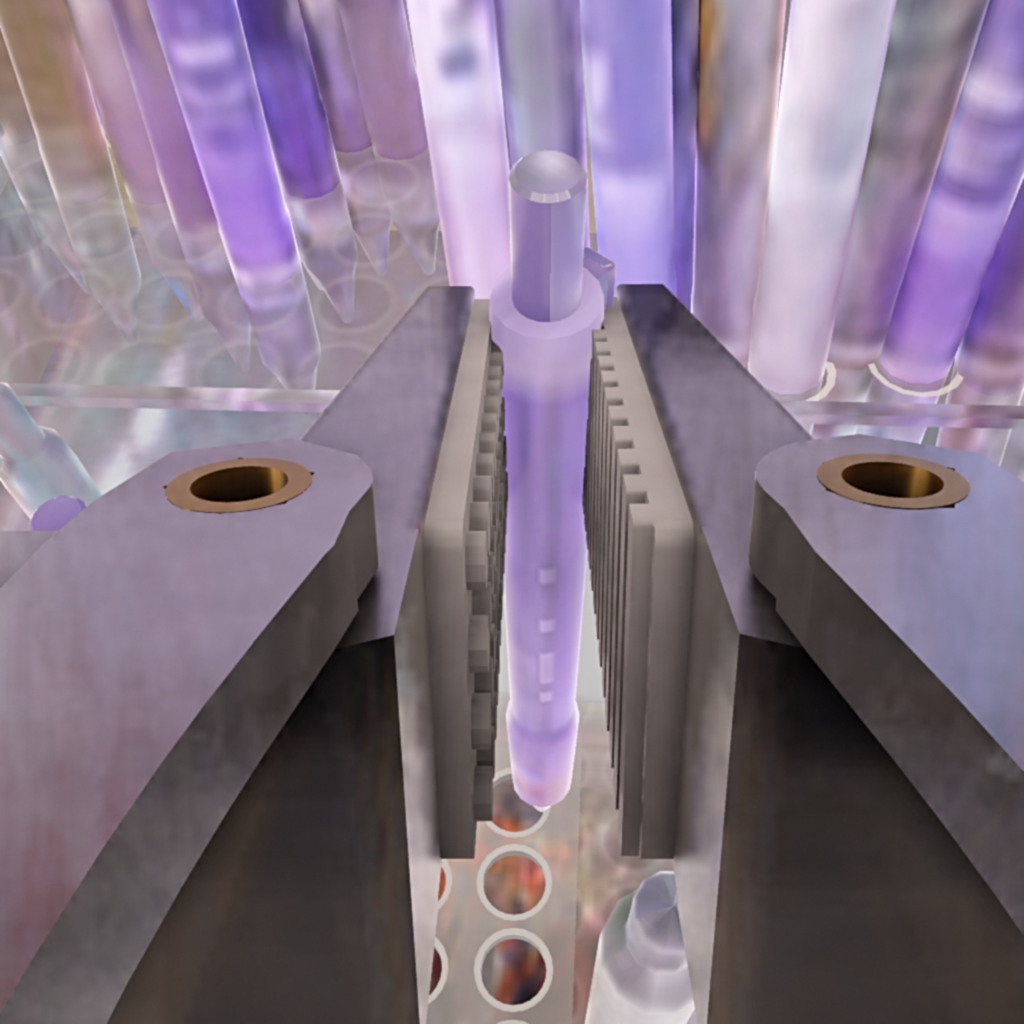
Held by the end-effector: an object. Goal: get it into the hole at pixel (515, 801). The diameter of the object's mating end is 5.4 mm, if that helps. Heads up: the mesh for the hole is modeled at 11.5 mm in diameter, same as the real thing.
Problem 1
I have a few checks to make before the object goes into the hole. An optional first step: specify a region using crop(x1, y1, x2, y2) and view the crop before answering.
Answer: crop(450, 710, 650, 910)
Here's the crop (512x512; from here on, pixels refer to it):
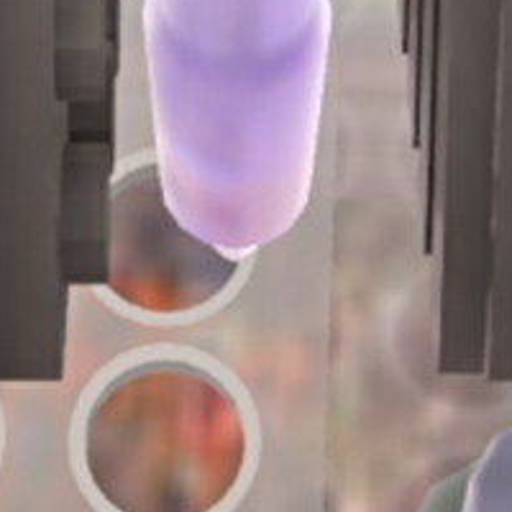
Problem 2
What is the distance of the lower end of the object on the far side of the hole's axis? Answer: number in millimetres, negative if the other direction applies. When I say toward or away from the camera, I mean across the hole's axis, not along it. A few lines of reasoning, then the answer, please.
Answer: Bottom at (234, 252), hole at (166, 234)
Gap along the axis ≈ 0.7 mm
Pushed straight in, it lands at (234, 255)
Its miss has a component of 24.2 px nearer to the camera
Scale that way ≈ 13.11 px/mm
Offset = 24.2 / 13.11 = 1.8 mm
Final answer: -1.8
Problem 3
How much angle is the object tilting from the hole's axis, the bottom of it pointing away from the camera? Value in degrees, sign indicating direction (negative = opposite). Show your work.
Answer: Bottom at (234, 252)
30 mm back along its center line: (236, 99)
If it were straight, that would be at (230, 88)
The difference has a component of 10.8 px nearer to the camera
At about 14.53 px/mm, that's 10.8 / 14.53 = 0.7 mm
Its rear end leans asin(0.7 / 30) = 1° that way, so its bottom points further from the camera
Final answer: 1
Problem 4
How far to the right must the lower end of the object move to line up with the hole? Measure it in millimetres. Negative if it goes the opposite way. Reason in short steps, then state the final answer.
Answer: Bottom at (234, 252), hole at (166, 234)
Gap along the axis ≈ 0.7 mm
Pushed straight in, it lands at (234, 255)
Its miss has a component of 66.9 px to the right
Scale that way ≈ 13.46 px/mm
Offset = 66.9 / 13.46 = 5.0 mm
Final answer: -5.0
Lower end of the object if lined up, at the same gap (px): (166, 231)
